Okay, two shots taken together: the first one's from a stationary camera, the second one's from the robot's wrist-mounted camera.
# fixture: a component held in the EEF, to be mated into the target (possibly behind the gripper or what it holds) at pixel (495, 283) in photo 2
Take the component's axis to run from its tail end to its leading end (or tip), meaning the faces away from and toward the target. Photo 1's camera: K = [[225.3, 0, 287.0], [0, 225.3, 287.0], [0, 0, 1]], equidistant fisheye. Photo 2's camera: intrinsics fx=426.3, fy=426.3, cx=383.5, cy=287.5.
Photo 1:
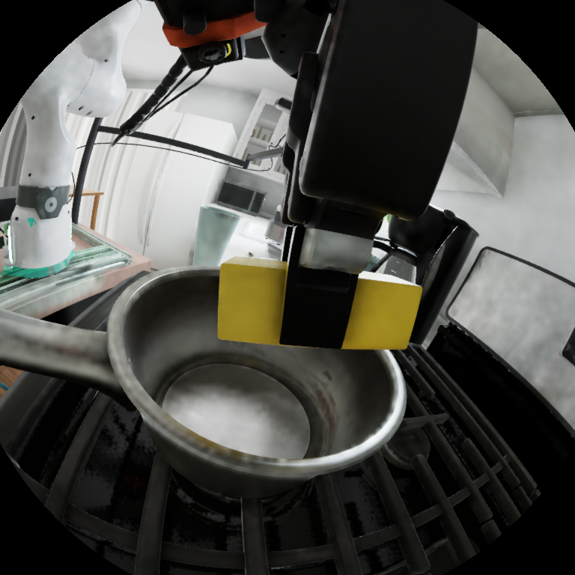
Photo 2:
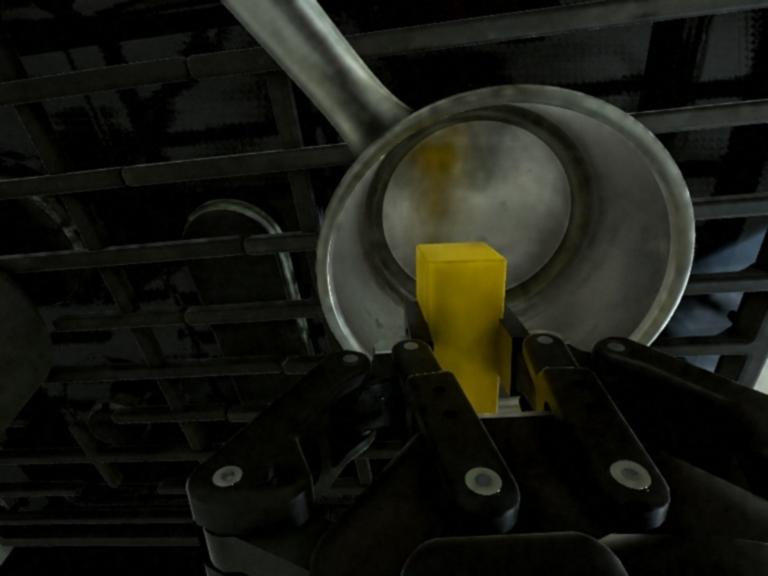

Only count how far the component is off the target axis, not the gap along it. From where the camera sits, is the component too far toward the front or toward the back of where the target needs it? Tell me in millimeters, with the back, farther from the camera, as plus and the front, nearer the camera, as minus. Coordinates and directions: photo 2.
+11.2 mm
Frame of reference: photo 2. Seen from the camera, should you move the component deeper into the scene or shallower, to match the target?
Shallower
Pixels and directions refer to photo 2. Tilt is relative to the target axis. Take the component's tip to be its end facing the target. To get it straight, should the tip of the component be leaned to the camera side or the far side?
Lean it 11.0° to the camera side.
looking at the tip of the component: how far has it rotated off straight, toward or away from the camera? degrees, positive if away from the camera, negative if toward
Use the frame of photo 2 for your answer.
+11.0°
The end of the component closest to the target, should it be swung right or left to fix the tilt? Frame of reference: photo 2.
It should be swung right.
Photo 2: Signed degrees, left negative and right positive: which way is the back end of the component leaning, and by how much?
+10.1°
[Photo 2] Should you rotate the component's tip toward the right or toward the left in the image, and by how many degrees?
Toward the right, 10.1°
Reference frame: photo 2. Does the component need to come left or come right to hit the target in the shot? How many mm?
Right, 23.1 mm
